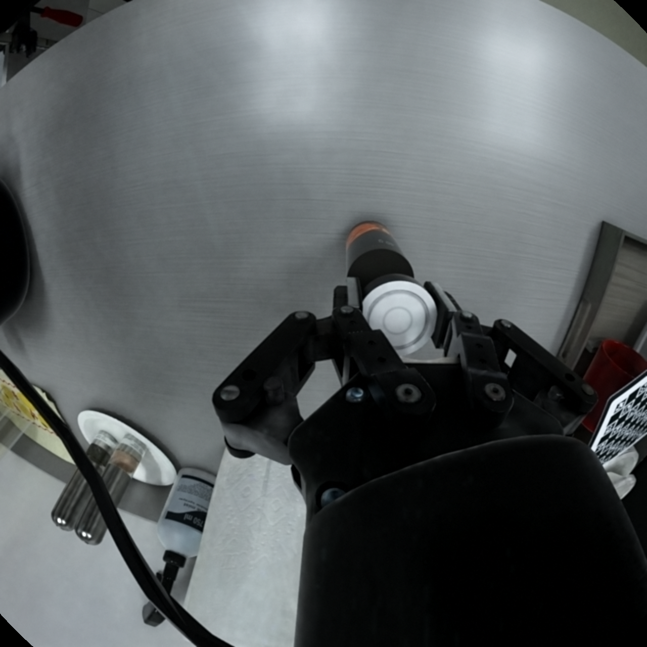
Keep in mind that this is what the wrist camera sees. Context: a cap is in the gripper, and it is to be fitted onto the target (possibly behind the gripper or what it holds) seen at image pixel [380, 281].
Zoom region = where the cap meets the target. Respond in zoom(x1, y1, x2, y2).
zoom(290, 240, 440, 390)
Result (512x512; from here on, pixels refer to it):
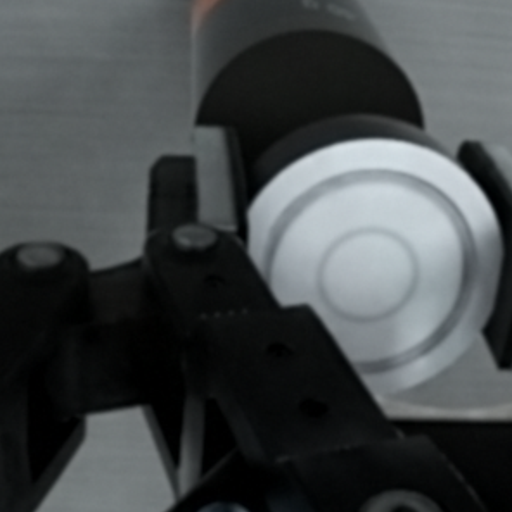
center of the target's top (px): (310, 142)
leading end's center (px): (354, 241)
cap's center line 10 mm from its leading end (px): (365, 268)
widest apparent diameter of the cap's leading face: 260 px
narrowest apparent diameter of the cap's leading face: 237 px
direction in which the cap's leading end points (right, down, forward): [0.05, -0.42, 0.90]
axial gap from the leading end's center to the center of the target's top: 24 mm
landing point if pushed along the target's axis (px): (335, 176)

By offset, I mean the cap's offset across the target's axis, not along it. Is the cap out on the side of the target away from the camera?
Yes

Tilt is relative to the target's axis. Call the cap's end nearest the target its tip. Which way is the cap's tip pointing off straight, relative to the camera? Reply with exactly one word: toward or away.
away

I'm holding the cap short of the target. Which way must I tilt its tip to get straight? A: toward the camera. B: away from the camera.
A
